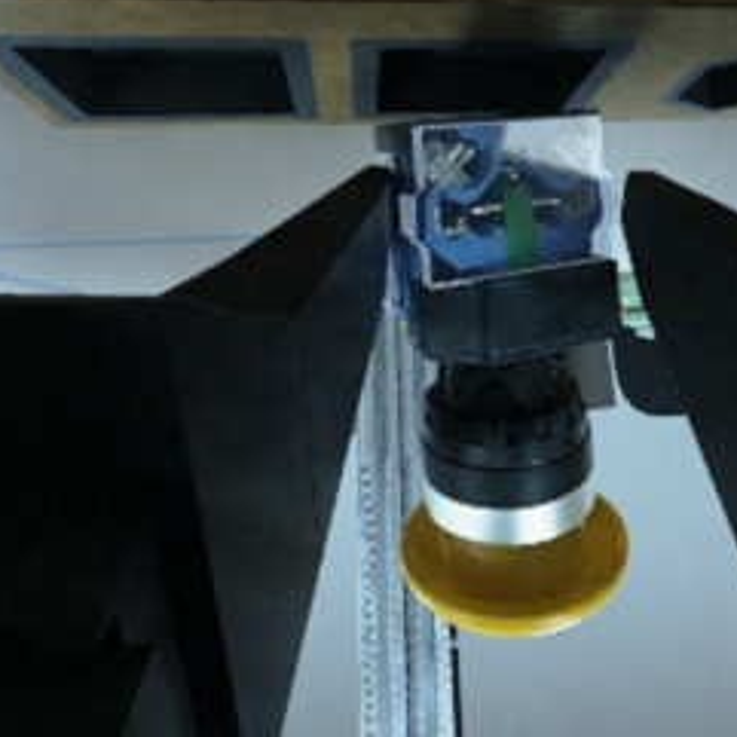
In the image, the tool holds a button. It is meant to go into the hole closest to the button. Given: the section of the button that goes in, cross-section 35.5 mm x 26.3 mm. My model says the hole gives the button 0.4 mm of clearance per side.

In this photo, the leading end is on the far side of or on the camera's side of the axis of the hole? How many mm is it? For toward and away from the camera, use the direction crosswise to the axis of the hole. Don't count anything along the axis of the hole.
far side, 0.1 mm

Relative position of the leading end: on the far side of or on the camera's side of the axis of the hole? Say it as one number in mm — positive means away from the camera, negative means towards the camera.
0.1

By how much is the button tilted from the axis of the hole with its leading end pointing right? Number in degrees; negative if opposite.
1

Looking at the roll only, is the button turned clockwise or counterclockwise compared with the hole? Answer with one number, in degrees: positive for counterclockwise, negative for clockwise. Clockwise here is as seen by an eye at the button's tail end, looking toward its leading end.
-11

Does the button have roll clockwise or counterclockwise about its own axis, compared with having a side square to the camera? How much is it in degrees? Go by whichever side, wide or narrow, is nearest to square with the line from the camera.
clockwise, 23 degrees

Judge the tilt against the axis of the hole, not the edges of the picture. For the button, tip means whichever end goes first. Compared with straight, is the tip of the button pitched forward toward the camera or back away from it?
The tip is pitched forward toward the camera.

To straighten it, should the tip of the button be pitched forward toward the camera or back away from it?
The tip should be pitched back away from the camera.

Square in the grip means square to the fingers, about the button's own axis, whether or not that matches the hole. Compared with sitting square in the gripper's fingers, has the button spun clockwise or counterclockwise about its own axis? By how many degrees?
clockwise, 19 degrees

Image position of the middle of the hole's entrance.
(481,84)

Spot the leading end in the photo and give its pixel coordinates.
(480,117)

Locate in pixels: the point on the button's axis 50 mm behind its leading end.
(501,407)

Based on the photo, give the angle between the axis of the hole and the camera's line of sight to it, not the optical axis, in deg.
67 degrees

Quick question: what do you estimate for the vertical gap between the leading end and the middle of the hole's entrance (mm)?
6.1 mm

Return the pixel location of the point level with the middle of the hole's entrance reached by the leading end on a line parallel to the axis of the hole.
(478,85)
